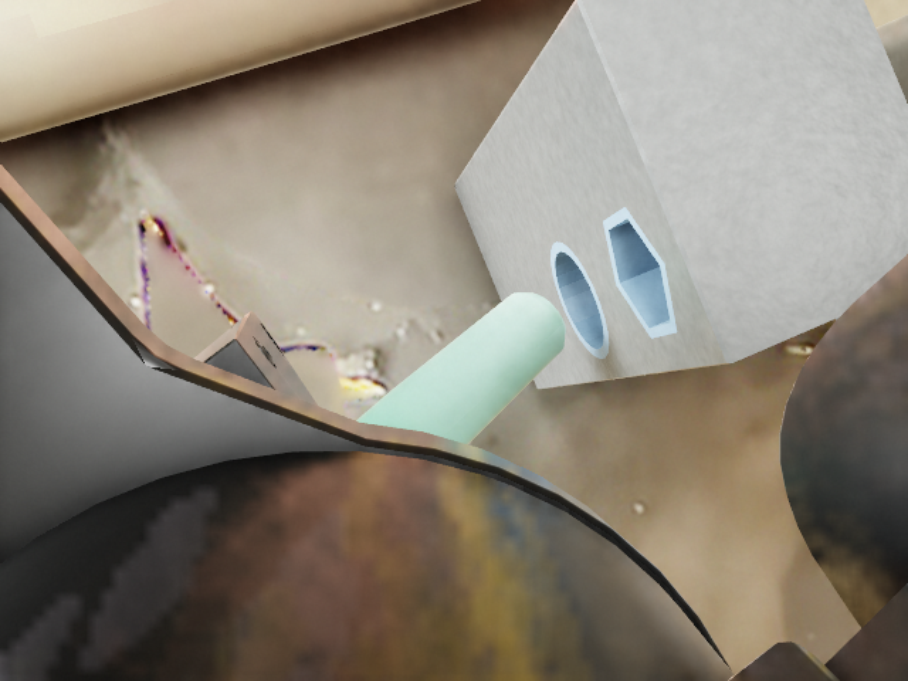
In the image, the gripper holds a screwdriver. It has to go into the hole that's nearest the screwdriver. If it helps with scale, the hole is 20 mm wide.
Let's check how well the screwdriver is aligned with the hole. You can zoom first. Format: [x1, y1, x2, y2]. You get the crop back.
[330, 70, 690, 430]
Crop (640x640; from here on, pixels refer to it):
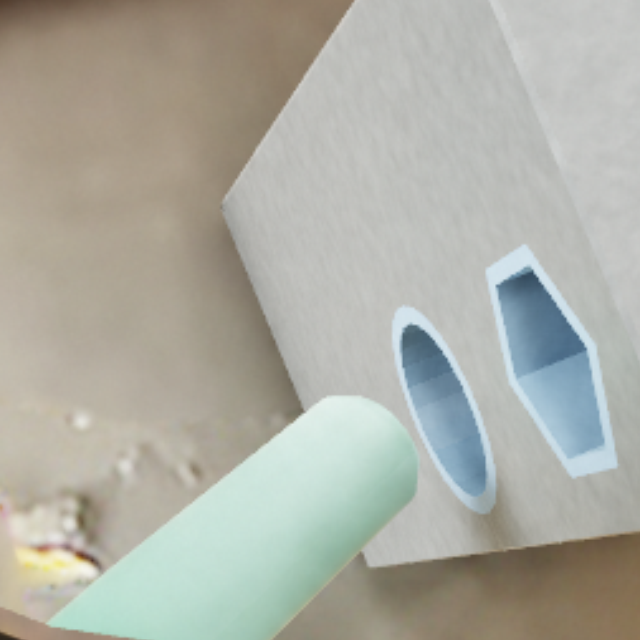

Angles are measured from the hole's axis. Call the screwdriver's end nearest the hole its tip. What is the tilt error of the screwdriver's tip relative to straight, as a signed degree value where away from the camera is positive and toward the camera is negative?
+15°

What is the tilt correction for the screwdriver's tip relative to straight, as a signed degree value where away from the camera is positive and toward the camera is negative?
-15°

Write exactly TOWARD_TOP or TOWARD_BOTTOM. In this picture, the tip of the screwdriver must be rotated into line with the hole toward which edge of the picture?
TOWARD_BOTTOM

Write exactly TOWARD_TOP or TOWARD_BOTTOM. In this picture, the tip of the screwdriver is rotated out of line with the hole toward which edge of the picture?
TOWARD_TOP

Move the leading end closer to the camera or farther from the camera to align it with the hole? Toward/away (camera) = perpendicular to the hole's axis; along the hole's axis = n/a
farther

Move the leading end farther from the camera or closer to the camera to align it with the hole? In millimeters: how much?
farther, 5.8 mm
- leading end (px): (387, 431)
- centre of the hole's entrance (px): (442, 410)
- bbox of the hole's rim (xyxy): [400, 323, 487, 497]
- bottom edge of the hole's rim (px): (478, 497)
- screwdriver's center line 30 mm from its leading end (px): (183, 610)
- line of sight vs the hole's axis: 74°
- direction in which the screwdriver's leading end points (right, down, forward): [0.70, -0.59, 0.40]
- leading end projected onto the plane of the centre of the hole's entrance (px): (456, 403)
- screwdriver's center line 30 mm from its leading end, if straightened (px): (121, 540)
